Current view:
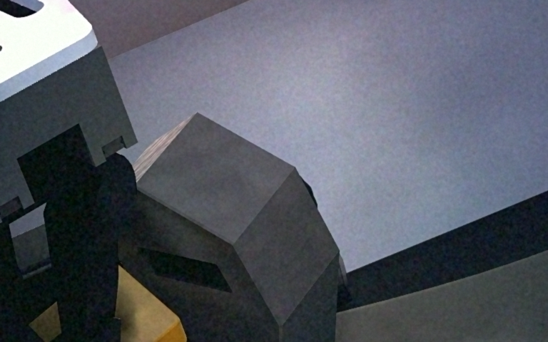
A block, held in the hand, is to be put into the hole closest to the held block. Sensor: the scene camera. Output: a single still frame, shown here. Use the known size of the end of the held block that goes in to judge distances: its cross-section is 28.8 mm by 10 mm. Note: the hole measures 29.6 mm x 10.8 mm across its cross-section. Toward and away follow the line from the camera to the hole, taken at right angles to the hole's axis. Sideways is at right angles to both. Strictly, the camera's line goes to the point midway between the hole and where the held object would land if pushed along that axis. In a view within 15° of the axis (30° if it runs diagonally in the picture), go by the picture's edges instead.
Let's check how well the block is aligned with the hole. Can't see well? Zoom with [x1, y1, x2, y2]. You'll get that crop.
[50, 132, 260, 342]
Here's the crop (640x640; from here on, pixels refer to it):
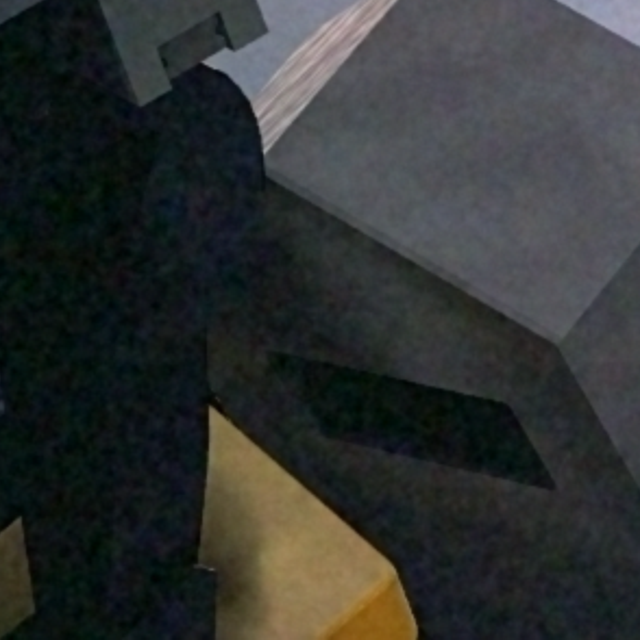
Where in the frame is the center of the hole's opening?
(408, 419)
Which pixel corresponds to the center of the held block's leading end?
(304, 506)
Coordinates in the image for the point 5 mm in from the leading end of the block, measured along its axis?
(259, 544)
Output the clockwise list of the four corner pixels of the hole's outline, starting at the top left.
(260, 348), (508, 403), (560, 492), (314, 434)
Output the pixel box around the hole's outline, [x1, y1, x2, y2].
[260, 348, 560, 492]
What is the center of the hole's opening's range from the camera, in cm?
48.2 cm
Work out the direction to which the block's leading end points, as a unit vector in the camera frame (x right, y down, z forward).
[0.73, -0.61, 0.31]
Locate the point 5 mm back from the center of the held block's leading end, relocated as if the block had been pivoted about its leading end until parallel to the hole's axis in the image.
(268, 549)
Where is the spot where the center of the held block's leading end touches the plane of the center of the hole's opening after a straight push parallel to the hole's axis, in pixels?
(393, 397)
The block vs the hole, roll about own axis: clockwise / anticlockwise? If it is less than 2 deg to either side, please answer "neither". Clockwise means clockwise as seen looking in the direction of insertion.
Clockwise
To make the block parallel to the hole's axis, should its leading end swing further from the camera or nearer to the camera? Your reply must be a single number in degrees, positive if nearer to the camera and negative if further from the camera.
-10
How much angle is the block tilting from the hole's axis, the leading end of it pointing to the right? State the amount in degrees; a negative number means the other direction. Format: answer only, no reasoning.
10
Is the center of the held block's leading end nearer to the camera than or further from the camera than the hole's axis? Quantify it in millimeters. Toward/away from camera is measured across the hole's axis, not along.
Nearer, 1 mm
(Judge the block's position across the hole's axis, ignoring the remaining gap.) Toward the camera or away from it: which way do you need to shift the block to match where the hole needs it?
Away
